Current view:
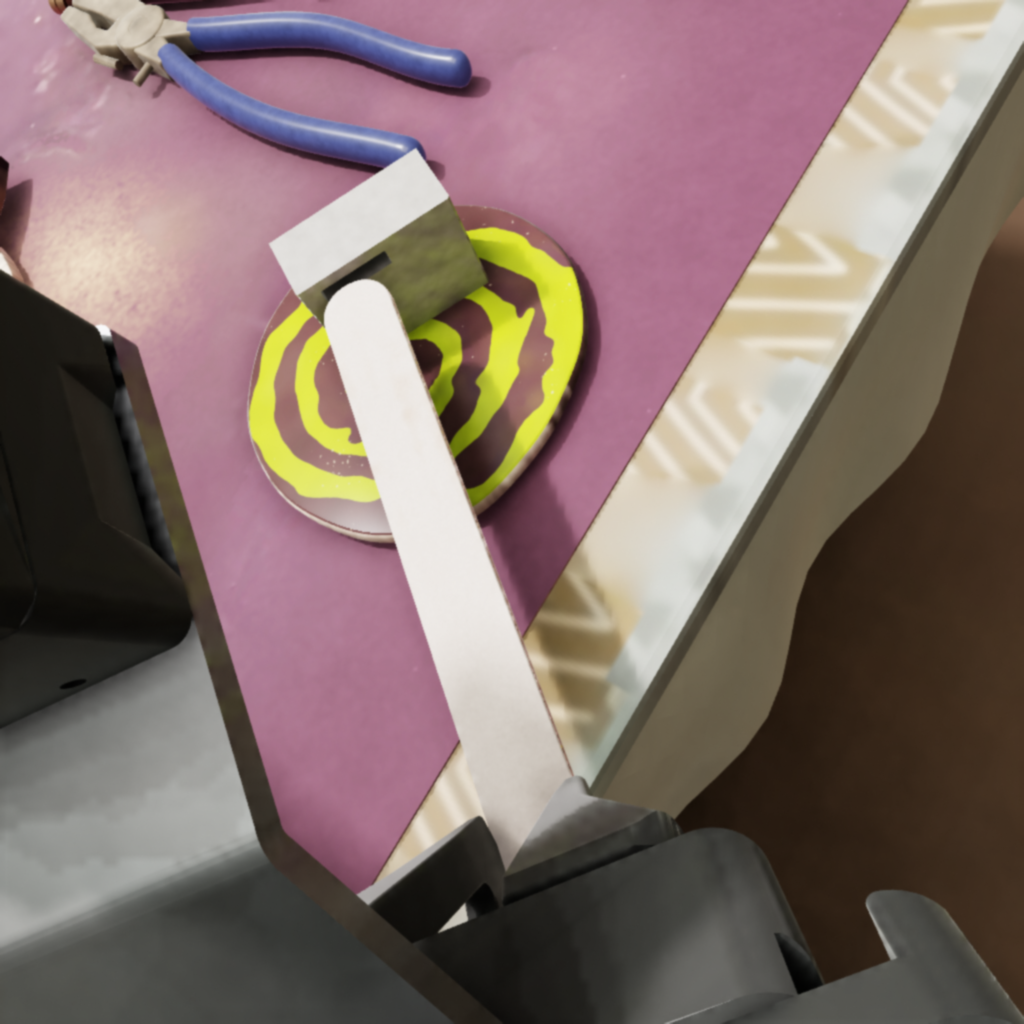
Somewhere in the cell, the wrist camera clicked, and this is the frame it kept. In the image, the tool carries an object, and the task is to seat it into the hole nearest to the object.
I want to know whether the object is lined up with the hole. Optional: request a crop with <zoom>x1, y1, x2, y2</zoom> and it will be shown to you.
<zoom>230, 190, 550, 510</zoom>
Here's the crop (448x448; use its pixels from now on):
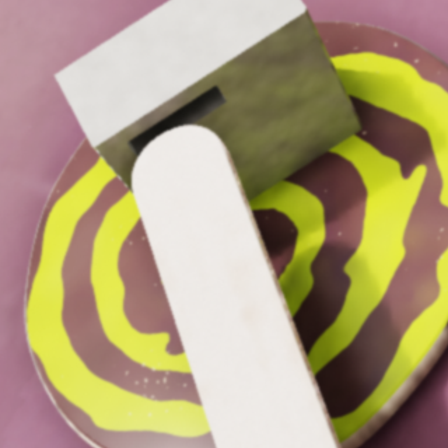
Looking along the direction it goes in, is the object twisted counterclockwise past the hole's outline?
Yes.
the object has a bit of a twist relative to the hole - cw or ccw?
ccw
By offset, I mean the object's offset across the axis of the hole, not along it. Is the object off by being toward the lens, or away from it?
Toward the lens, 2.0 mm.
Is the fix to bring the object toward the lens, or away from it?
Away from the lens, 2.0 mm.
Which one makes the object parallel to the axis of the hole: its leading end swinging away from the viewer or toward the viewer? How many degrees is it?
0°
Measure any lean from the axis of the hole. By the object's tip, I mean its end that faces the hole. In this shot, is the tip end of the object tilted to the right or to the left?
It's tilted to the right.
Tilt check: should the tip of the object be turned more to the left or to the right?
left
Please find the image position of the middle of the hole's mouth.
x=177, y=122
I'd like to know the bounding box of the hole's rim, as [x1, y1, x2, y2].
[125, 84, 227, 158]
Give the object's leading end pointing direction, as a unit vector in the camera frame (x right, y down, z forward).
[-0.34, -0.84, 0.42]
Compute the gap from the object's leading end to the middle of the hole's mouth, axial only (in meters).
0.0042 m
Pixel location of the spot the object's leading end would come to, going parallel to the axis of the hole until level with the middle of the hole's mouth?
x=160, y=122
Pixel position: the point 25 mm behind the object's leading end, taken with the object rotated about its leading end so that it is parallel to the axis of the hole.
x=220, y=227
